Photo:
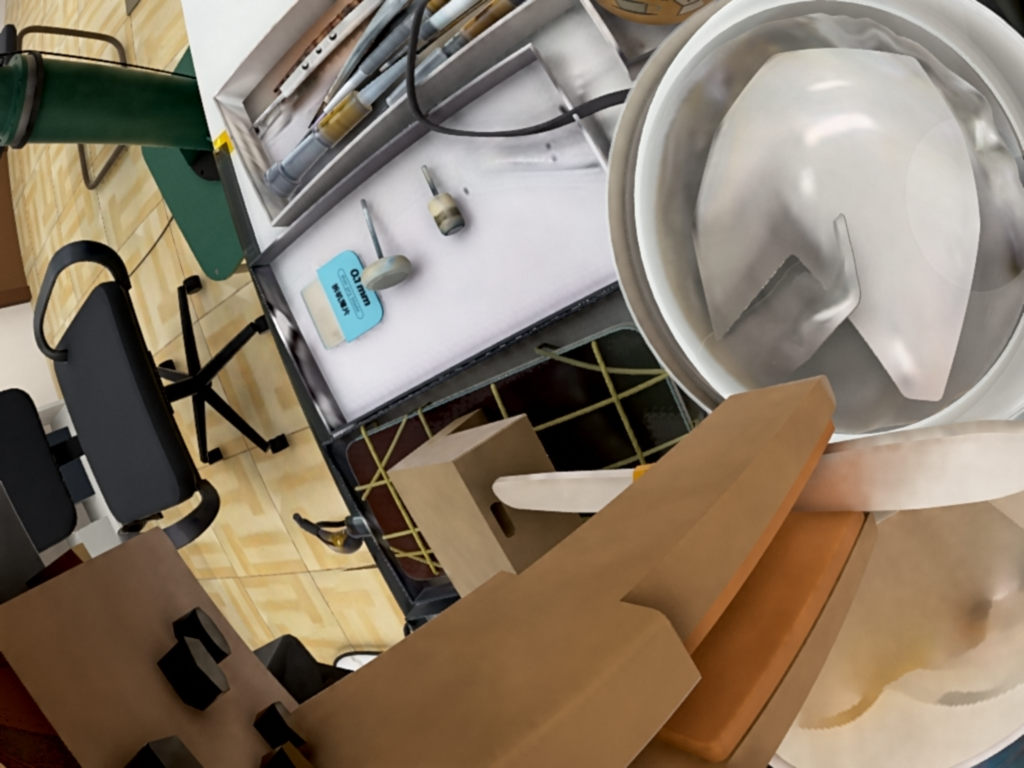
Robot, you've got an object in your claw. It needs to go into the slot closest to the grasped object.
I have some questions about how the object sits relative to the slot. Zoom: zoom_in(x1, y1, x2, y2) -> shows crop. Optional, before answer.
zoom_in(420, 380, 600, 560)
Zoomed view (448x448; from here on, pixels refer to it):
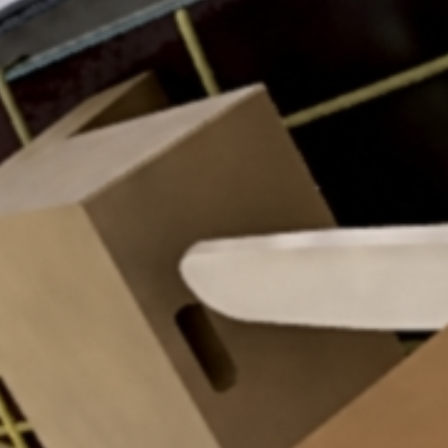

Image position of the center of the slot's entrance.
x=207, y=347

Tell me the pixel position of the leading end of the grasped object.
x=197, y=280

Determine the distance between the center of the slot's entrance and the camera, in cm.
13.3 cm

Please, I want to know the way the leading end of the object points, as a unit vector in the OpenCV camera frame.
[-0.47, 0.19, 0.86]

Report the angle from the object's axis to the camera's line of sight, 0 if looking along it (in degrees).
27

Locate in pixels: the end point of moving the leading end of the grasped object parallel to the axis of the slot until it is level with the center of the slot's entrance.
x=162, y=281

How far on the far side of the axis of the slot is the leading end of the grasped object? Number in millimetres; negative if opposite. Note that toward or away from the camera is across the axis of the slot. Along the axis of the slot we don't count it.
-5.1

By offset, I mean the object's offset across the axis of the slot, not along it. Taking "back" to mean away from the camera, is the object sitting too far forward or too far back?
too far forward

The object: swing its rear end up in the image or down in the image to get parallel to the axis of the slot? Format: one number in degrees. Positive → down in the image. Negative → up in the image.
-1

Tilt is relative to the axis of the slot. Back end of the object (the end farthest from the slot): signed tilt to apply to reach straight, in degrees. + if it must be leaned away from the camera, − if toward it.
3°

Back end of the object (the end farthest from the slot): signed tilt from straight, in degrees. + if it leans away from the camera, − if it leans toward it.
-3°

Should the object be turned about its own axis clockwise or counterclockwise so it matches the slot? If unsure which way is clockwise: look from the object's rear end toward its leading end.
clockwise
